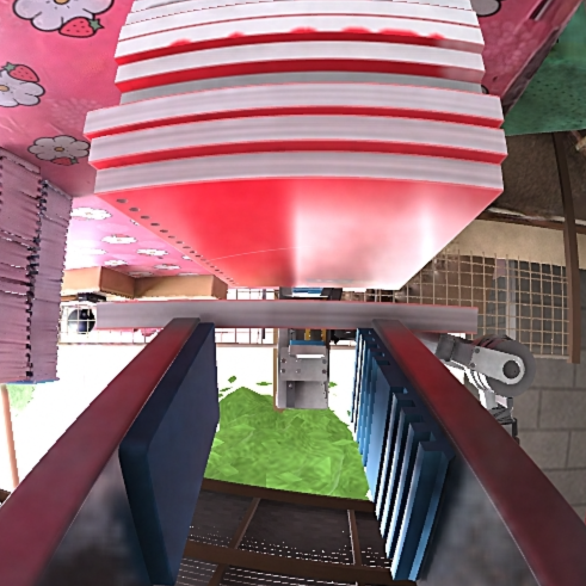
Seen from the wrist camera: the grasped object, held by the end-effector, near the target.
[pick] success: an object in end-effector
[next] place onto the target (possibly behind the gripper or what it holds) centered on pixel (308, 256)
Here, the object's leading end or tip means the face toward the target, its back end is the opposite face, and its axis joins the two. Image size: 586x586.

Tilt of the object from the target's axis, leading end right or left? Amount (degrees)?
left, 1°

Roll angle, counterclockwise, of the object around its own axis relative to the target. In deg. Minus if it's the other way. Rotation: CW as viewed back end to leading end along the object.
-7

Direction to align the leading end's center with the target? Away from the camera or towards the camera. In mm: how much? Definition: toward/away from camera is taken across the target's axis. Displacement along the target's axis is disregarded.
towards, 10 mm

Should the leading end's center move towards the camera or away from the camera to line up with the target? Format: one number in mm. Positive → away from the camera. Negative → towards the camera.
-10

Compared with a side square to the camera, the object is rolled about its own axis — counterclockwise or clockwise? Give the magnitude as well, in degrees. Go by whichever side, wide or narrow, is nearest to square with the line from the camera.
clockwise, 1°

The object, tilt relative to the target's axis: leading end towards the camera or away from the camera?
towards

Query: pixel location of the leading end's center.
(284, 305)

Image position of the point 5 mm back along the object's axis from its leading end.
(284, 319)

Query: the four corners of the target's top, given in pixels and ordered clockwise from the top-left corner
(90, 195), (506, 191), (399, 290), (231, 287)

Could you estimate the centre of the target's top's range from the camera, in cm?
14.0 cm

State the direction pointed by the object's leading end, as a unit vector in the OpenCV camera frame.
[0.01, -0.99, -0.16]

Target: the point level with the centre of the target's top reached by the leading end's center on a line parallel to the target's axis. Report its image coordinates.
(285, 262)
